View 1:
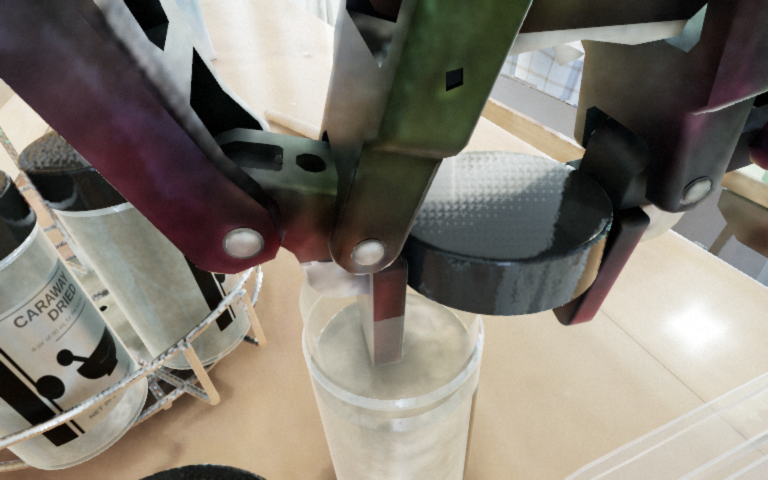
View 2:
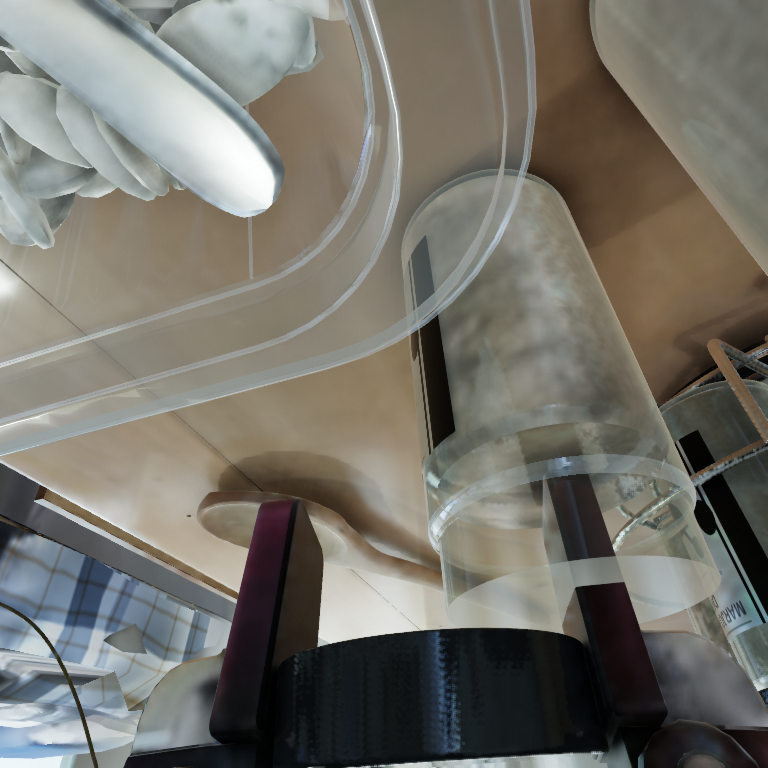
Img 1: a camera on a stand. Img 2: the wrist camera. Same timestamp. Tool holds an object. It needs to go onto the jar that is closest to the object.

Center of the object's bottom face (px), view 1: [488, 243]
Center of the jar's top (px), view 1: [389, 286]
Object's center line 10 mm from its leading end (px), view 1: [491, 204]
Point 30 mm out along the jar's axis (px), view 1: [379, 162]
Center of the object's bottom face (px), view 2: [429, 661]
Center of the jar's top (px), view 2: [577, 605]
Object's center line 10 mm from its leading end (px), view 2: [437, 742]
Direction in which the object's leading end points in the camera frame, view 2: [-0.05, -0.80, 0.60]
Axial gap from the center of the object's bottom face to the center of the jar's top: 5.5 mm
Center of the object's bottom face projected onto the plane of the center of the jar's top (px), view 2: [426, 622]
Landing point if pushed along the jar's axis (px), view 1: [486, 262]
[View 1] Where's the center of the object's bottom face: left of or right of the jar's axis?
Right
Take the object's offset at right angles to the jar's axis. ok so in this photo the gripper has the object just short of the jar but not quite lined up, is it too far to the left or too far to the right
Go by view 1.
too far to the right
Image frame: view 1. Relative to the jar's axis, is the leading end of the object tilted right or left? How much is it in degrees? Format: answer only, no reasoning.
0 degrees
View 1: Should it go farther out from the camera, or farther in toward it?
Farther in toward the camera, 8.8 mm.
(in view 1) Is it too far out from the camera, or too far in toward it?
Too far out from the camera, 8.8 mm.
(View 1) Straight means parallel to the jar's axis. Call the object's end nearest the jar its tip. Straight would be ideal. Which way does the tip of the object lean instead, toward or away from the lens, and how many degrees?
Toward the lens, 2°
